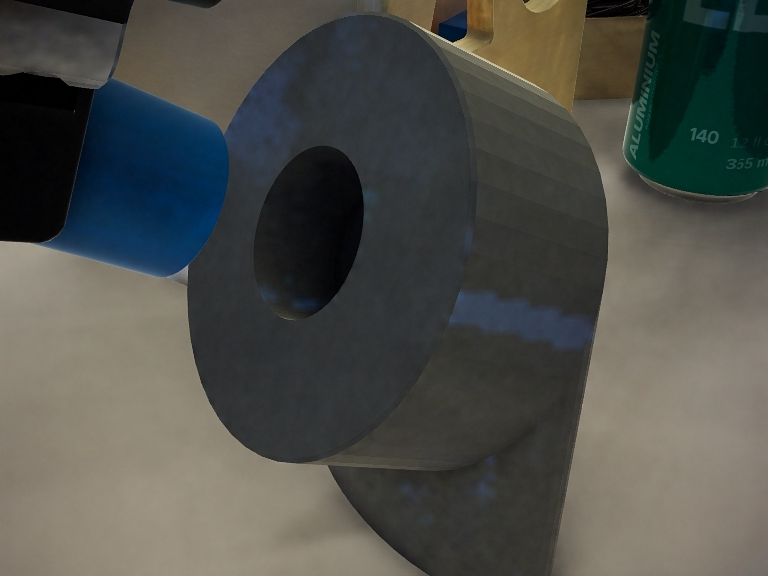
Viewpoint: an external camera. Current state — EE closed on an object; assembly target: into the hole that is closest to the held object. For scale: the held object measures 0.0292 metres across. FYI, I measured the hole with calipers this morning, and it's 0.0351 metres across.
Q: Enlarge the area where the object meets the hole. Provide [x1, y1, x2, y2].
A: [10, 0, 470, 460]
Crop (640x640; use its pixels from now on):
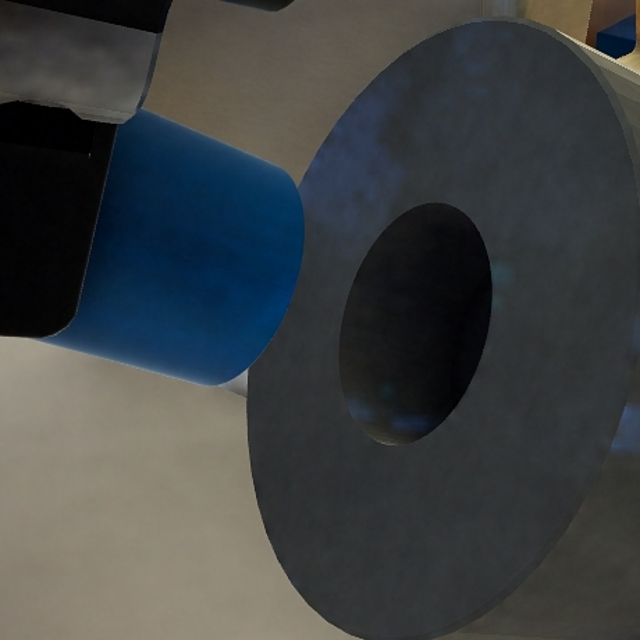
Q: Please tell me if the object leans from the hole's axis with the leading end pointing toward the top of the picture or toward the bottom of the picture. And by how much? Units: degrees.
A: Down, 4°
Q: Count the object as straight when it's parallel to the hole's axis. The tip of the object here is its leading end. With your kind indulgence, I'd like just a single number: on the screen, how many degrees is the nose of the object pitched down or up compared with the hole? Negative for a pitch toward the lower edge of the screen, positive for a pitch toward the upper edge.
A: -4°
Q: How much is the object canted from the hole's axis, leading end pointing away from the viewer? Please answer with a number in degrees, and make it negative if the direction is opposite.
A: 1
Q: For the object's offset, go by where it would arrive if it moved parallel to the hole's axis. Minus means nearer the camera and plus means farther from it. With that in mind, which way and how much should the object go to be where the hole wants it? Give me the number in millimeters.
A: +1.5 mm
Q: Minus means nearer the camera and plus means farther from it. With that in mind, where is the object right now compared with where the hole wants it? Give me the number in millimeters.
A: -1.5 mm
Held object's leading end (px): (236, 274)
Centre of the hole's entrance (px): (410, 323)
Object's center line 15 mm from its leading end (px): (128, 237)
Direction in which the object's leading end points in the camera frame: [0.70, 0.23, 0.68]
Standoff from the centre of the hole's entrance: 2.88 cm
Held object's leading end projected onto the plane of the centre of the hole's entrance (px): (416, 322)
